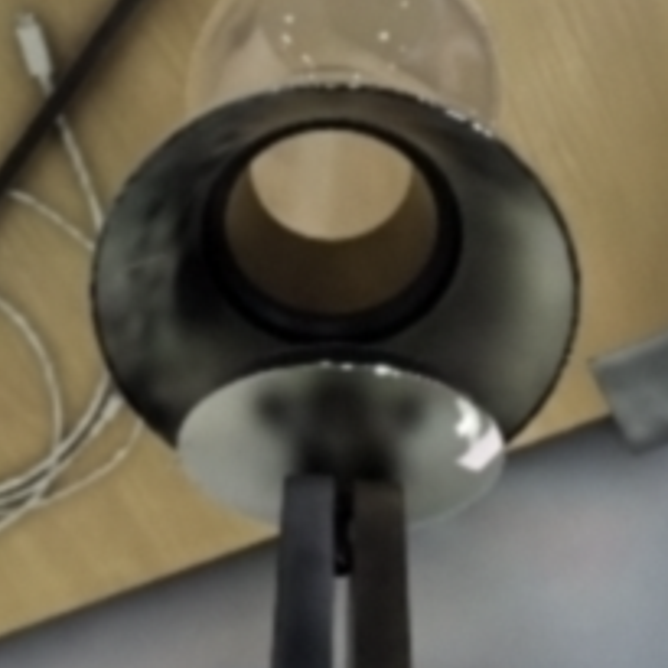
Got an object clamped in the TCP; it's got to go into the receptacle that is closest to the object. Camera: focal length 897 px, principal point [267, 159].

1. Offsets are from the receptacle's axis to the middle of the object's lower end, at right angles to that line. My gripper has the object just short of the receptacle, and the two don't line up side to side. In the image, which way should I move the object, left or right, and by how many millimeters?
Left, 1.3 mm

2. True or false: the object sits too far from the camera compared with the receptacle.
True

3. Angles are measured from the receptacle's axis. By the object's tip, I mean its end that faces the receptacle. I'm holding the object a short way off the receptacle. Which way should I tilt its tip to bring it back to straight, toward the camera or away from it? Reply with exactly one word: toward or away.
away

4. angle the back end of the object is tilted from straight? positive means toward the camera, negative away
-19°

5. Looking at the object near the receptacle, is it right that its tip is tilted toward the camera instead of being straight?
Yes
